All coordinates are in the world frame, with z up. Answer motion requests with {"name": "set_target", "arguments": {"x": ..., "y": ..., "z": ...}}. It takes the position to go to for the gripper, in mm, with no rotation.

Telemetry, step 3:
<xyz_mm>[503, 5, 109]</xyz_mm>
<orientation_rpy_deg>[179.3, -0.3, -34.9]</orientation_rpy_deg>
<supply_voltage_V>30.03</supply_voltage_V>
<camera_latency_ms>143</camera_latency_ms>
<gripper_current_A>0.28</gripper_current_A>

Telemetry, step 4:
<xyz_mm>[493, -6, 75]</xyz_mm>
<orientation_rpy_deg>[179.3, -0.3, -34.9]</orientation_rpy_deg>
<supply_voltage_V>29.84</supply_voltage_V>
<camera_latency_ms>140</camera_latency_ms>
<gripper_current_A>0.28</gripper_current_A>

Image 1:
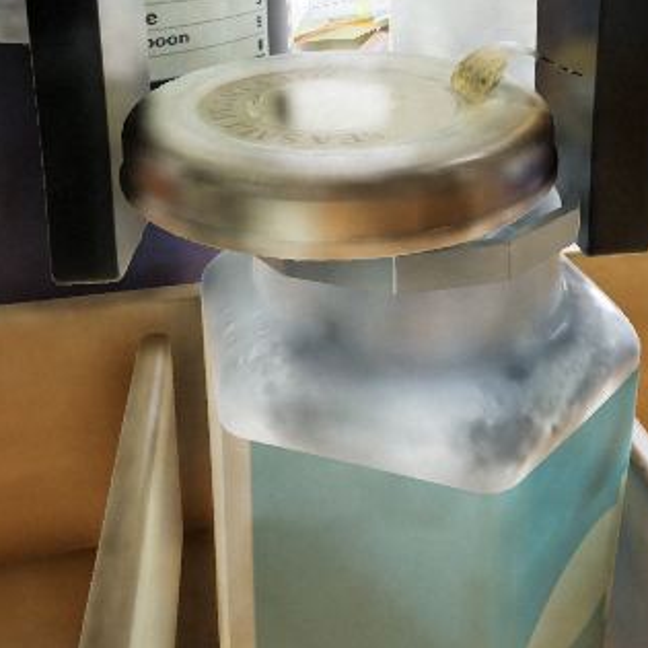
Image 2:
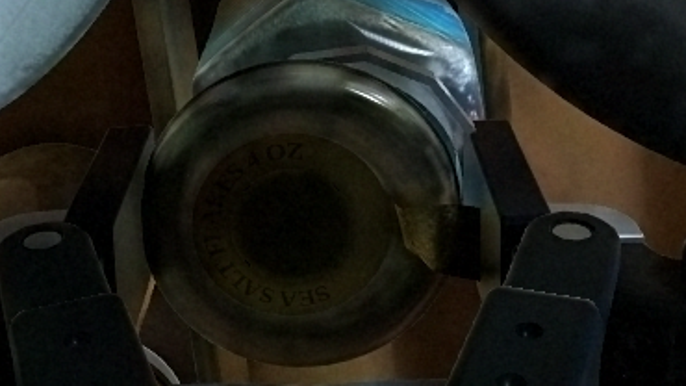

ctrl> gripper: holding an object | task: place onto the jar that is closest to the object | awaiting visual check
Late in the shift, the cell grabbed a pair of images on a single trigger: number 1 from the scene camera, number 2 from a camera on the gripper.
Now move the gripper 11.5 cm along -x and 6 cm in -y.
{"name": "set_target", "arguments": {"x": 378, "y": -66, "z": 75}}
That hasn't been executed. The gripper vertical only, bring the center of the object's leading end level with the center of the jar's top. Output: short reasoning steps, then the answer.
Now at [493, -6, 75]
Move by [0, 0, -3]
x: 493 + 0 = 493
y: -6 + 0 = -6
z: 75 - 3 = 72
Answer: {"name": "set_target", "arguments": {"x": 493, "y": -6, "z": 72}}
